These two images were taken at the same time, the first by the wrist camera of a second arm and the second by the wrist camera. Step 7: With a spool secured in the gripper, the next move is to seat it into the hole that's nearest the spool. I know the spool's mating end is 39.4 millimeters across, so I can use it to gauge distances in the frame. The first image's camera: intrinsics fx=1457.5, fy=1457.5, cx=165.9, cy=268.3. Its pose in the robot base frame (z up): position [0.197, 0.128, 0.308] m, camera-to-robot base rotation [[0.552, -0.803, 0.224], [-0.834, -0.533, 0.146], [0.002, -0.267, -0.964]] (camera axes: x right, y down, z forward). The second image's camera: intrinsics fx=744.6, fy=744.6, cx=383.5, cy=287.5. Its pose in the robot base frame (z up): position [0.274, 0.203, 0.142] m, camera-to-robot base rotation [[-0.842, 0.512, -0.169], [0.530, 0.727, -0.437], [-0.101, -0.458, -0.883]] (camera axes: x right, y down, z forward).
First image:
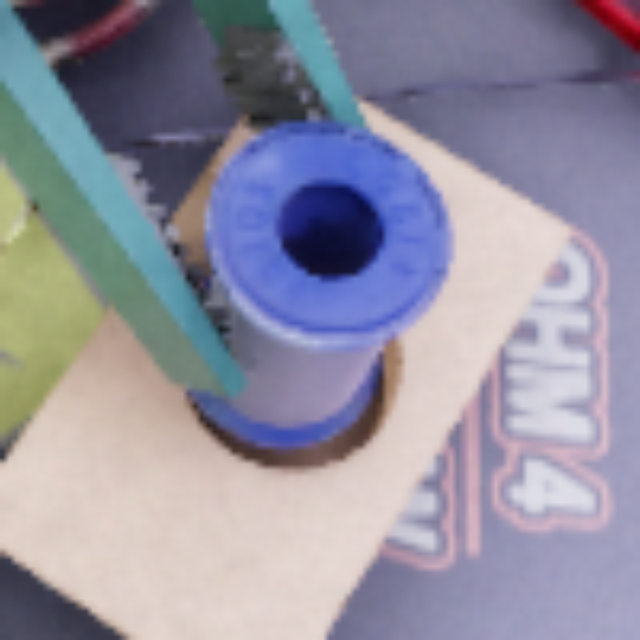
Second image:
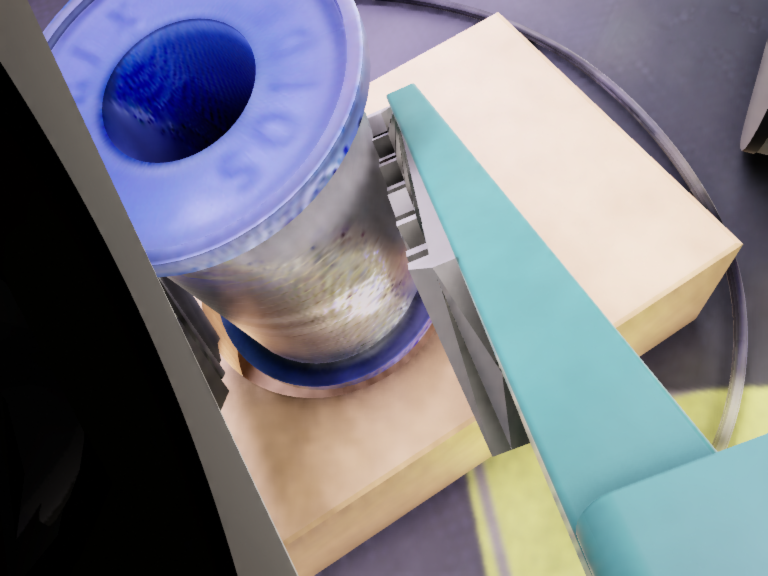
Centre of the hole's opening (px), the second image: (324, 277)
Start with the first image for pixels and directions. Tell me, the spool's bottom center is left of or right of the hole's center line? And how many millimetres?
2.6 mm left
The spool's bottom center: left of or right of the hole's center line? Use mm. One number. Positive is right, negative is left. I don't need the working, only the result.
-2.6
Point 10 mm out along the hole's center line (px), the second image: (314, 247)
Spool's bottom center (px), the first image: (279, 350)
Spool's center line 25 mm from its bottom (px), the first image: (302, 299)
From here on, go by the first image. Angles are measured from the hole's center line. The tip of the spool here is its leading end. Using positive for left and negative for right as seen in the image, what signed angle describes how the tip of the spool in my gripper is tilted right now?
5.3°
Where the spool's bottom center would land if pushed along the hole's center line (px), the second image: (336, 285)
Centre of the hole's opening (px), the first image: (290, 358)
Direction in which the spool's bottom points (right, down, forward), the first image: [-0.09, 0.41, 0.91]
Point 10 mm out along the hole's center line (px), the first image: (294, 347)
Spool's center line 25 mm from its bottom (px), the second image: (275, 204)
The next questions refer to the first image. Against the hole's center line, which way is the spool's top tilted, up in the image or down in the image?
Up
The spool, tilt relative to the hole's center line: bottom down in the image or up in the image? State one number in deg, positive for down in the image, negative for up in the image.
8.8
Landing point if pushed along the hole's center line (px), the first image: (277, 355)
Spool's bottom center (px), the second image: (332, 273)
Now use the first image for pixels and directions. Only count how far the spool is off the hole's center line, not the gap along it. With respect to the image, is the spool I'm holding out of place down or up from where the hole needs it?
up
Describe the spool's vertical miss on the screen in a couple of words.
Too far up
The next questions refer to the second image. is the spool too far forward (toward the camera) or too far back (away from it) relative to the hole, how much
too far forward, 2.3 mm
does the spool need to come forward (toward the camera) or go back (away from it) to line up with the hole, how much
back, 2.3 mm
